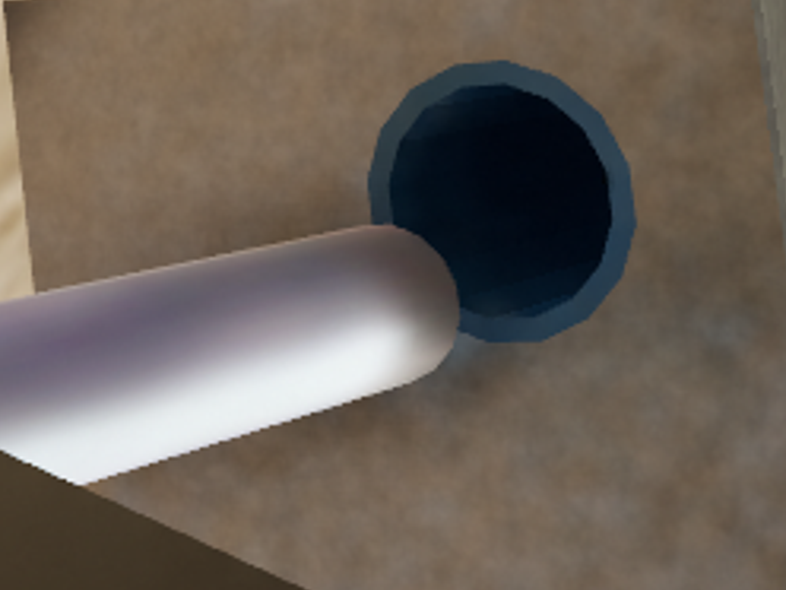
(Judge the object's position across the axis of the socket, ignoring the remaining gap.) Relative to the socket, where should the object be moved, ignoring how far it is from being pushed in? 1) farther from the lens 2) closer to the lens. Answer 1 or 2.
2

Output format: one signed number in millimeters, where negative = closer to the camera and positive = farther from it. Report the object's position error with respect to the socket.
9.7

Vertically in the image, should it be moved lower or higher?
Higher

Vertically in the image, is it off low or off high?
Low

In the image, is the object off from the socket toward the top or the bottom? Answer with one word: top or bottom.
bottom
